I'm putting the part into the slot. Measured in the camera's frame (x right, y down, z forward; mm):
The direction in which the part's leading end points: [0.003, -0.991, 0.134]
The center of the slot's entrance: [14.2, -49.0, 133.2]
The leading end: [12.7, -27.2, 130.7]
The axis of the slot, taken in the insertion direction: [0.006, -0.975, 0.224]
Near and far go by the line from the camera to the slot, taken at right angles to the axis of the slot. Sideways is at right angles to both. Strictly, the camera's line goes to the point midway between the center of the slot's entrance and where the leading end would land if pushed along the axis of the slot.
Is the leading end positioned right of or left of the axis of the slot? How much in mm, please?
2 mm left
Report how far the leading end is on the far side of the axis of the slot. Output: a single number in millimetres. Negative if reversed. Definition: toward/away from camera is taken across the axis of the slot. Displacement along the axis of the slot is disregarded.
2
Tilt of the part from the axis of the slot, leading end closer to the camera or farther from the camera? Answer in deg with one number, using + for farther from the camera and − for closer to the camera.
-5.2
